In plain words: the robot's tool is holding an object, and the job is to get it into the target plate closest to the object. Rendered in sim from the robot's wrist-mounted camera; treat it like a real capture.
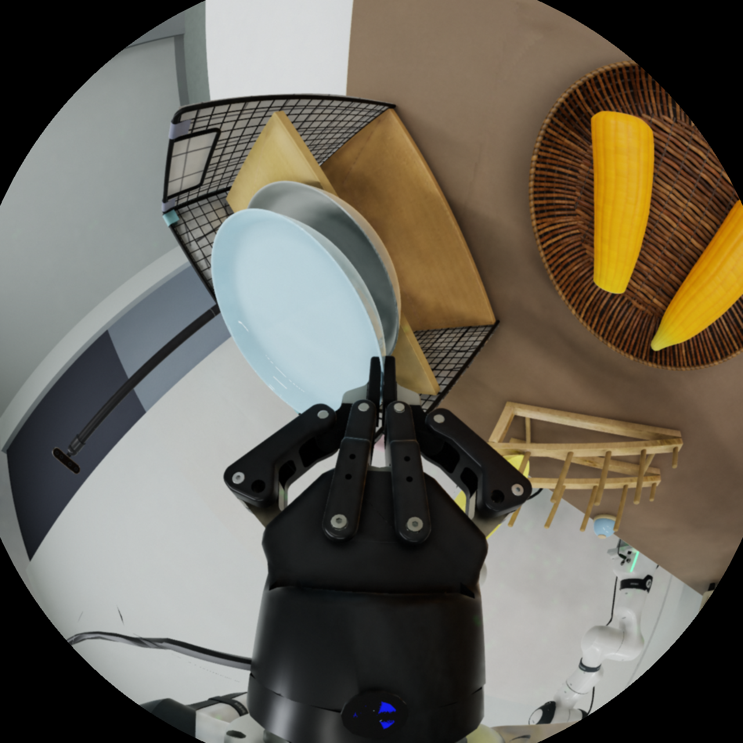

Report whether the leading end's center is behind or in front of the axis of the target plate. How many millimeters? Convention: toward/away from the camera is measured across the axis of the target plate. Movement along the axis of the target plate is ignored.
8.9 mm in front
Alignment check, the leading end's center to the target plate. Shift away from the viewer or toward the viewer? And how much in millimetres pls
8.9 mm away
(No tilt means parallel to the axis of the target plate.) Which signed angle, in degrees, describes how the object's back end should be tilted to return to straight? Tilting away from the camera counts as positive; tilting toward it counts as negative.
+7.3°
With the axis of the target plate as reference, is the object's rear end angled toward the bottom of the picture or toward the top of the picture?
Up
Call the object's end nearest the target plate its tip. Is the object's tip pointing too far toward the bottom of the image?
Yes
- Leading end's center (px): (298, 319)
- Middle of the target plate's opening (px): (306, 286)
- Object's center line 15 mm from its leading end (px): (284, 328)
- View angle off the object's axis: 57.8°
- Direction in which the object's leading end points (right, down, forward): [0.56, -0.57, 0.60]
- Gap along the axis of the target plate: 27.5 mm
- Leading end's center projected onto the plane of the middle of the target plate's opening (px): (322, 300)
